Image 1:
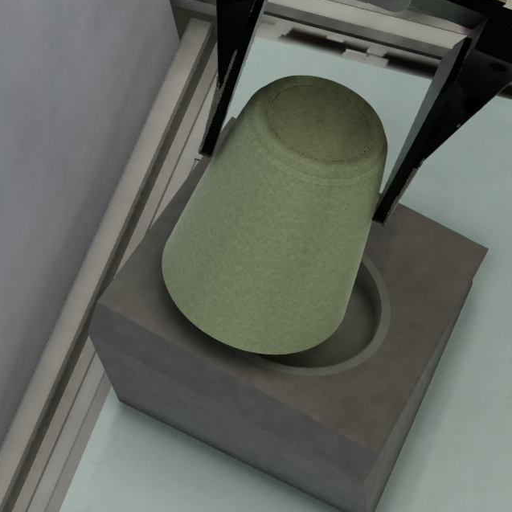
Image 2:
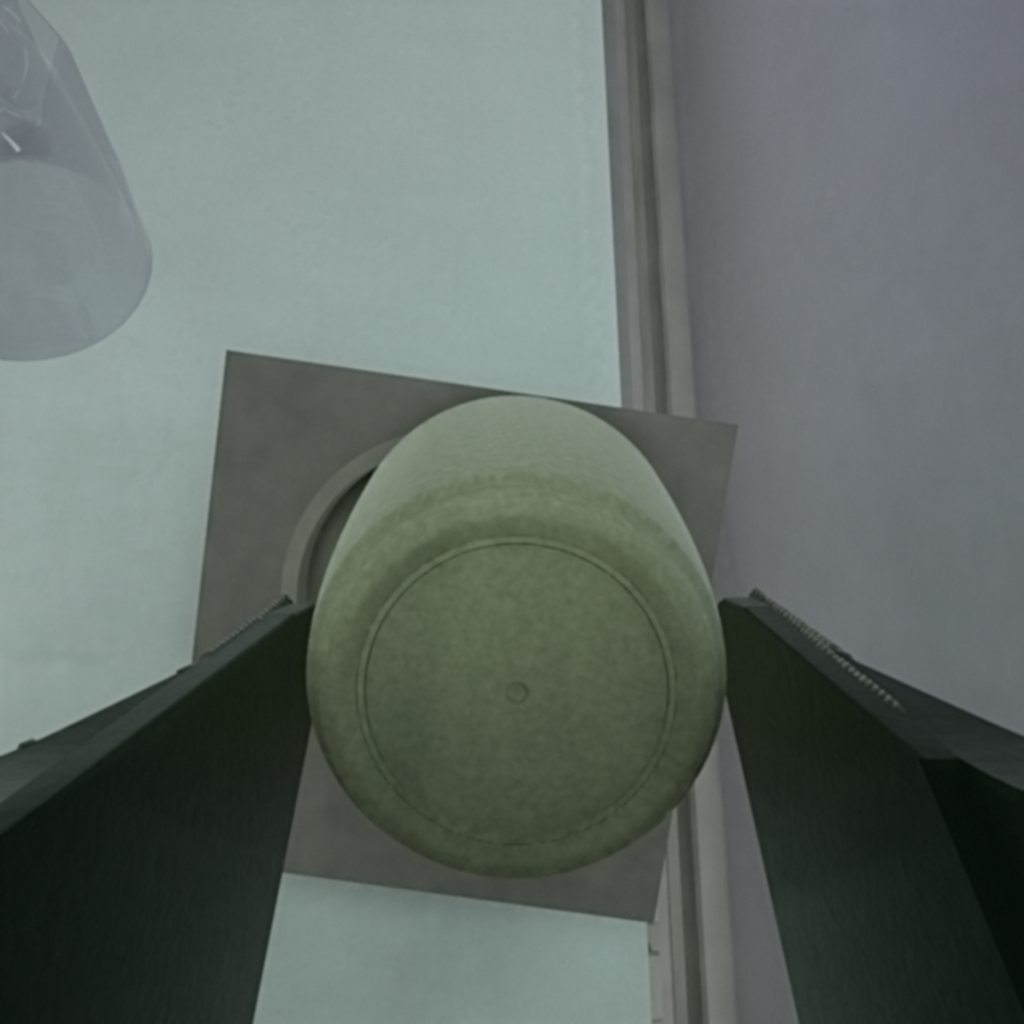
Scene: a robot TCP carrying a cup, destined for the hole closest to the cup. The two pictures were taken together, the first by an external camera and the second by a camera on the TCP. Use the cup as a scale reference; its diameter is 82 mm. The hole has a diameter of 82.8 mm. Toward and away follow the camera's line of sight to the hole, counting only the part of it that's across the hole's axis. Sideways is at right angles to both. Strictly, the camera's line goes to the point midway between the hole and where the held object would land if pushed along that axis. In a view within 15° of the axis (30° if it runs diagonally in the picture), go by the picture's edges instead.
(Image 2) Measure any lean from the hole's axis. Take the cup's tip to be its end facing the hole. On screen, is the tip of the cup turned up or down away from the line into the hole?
up
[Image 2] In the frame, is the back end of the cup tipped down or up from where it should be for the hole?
down
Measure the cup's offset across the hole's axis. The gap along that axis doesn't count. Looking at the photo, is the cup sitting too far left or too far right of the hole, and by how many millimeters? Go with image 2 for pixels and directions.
Too far right, 16.3 mm
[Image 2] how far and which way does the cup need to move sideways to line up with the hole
16.3 mm left
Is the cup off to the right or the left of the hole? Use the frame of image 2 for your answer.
It's off to the right.
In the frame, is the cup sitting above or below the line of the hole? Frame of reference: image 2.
Above
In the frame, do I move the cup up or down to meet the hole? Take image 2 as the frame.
down
